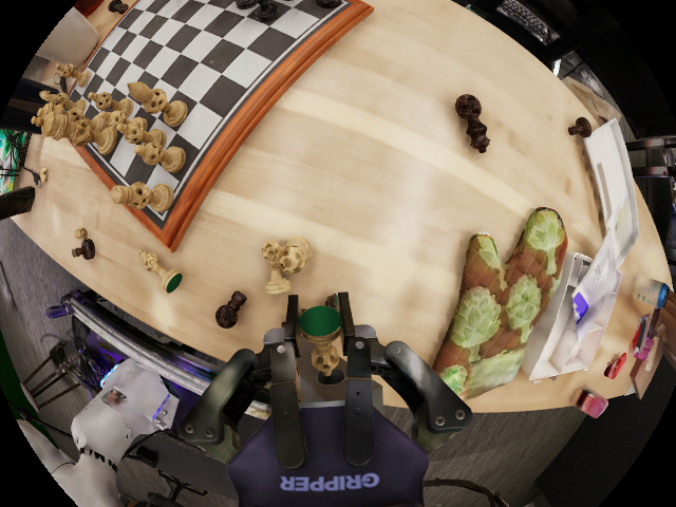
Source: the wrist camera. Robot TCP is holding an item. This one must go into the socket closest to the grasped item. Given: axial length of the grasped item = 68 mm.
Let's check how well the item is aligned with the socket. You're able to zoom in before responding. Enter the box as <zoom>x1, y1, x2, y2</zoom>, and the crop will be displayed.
<zoom>240, 280, 390, 430</zoom>
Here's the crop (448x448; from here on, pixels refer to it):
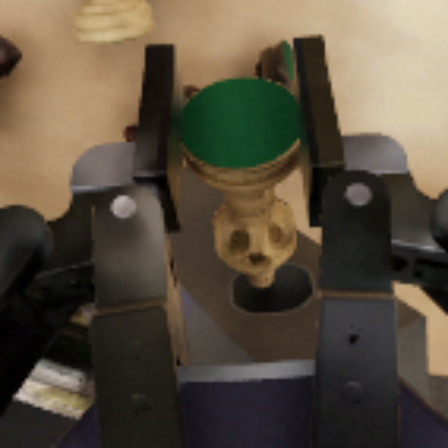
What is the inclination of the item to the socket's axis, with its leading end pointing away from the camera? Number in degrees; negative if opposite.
21.2
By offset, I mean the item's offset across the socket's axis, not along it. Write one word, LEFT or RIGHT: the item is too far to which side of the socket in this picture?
LEFT
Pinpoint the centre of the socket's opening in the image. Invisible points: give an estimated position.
[271, 287]
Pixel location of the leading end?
[261, 280]
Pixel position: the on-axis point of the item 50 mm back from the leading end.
[245, 172]
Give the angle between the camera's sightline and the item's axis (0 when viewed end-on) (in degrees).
31.4 degrees
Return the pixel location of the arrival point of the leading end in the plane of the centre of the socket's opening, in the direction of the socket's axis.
[262, 288]
